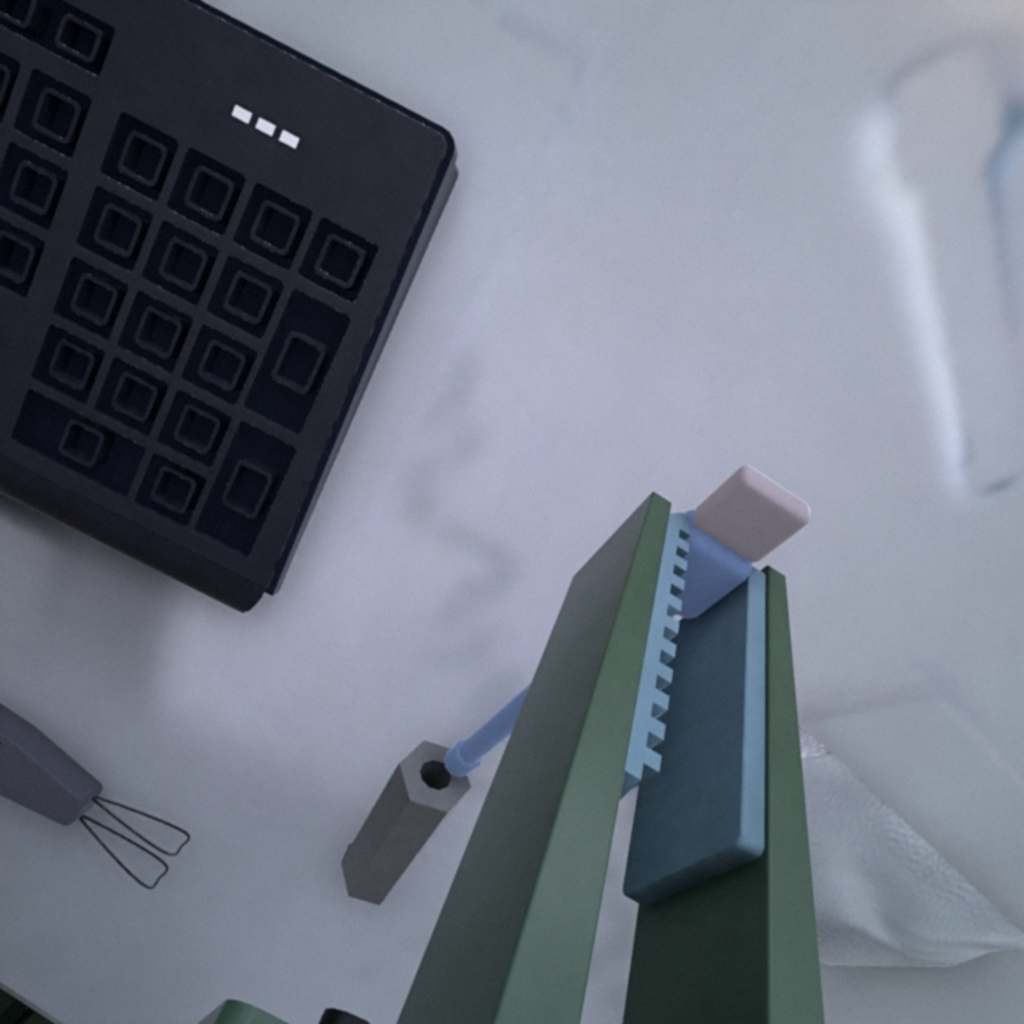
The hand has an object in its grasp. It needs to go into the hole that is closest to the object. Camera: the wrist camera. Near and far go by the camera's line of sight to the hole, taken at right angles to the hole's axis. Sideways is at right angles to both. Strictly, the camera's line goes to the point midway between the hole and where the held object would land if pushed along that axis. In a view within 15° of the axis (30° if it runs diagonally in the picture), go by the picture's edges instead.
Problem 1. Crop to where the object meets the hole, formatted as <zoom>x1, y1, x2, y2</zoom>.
<zoom>370, 640, 540, 810</zoom>
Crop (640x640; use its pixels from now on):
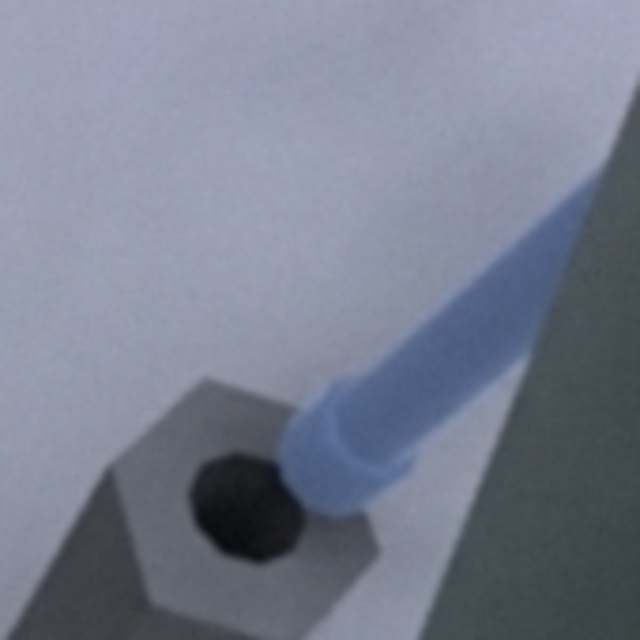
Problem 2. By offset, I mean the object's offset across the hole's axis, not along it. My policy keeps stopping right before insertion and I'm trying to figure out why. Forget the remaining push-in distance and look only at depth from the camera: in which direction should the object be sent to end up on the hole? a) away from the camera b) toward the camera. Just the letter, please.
b
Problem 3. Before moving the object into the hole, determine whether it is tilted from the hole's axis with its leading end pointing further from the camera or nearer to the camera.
Further
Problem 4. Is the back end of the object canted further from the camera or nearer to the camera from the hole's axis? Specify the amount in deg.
6° nearer
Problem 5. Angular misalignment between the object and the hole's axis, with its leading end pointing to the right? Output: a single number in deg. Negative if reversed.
-7
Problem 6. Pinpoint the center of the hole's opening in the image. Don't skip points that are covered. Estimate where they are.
(247, 508)
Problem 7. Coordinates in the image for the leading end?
(325, 466)
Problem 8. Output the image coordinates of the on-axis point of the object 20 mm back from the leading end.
(452, 358)
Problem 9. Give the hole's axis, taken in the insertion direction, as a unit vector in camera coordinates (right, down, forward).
[-0.38, 0.70, 0.61]
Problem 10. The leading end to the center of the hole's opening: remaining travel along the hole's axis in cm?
0.39 cm
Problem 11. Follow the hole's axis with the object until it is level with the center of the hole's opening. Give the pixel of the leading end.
(305, 495)
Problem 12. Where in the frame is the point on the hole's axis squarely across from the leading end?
(266, 479)
